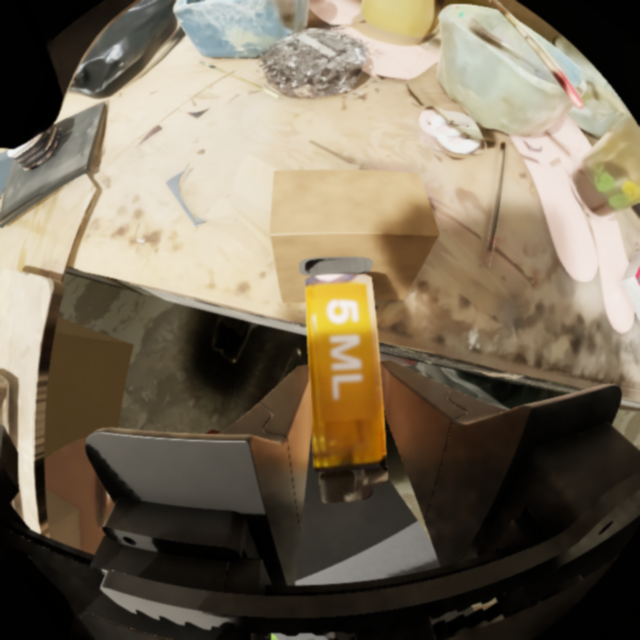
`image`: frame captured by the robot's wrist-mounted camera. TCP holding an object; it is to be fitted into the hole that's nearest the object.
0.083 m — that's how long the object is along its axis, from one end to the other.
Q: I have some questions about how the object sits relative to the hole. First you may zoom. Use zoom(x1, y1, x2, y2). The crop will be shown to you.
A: zoom(190, 190, 550, 550)
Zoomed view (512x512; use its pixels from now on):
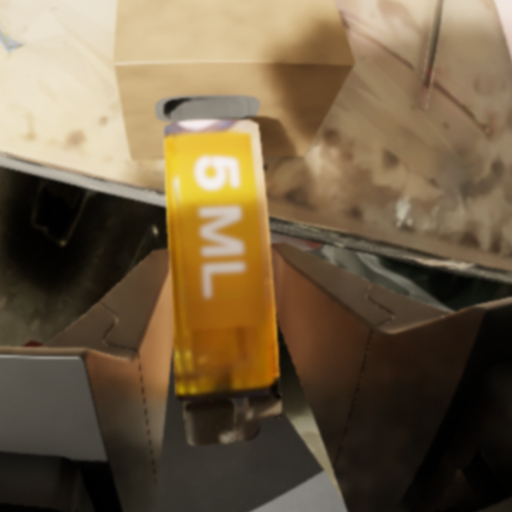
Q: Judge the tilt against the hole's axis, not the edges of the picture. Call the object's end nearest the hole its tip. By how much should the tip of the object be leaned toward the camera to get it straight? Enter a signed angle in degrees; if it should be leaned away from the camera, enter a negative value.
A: -8°
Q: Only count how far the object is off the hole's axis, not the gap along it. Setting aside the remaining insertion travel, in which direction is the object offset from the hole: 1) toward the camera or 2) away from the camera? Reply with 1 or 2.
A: 1
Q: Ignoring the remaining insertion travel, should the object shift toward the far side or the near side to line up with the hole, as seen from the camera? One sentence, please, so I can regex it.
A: It should shift toward the far side.
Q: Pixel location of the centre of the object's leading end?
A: (210, 126)
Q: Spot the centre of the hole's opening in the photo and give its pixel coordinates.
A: (207, 109)
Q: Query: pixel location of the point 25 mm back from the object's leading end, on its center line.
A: (217, 215)
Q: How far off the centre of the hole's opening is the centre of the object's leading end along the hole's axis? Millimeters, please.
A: 13.2 mm
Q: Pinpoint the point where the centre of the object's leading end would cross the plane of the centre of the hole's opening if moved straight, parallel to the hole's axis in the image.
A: (207, 88)
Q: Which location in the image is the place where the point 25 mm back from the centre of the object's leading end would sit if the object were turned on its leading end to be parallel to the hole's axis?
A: (217, 212)
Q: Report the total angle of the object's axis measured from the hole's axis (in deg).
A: 8
